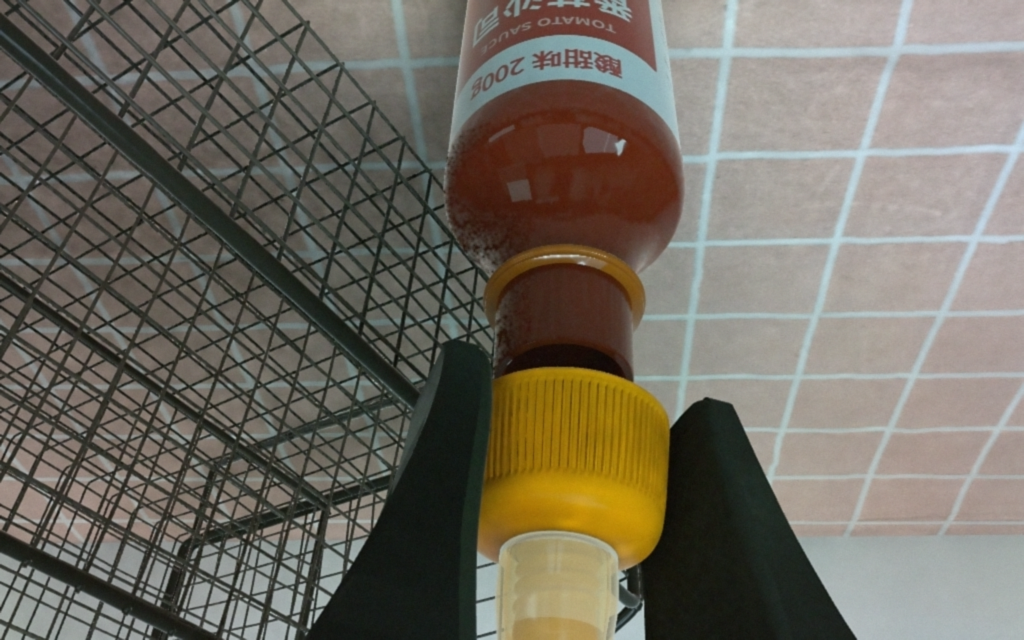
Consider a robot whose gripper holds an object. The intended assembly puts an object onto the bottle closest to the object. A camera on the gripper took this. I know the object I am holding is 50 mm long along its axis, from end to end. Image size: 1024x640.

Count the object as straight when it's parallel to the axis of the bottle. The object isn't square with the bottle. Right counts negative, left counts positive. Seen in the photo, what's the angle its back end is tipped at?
2°
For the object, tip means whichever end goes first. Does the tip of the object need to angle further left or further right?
Further left
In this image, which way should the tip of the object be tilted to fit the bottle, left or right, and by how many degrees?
Left, 2 degrees
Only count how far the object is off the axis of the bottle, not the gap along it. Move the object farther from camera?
Yes
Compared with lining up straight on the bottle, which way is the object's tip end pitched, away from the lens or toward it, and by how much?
Toward the lens, 5°
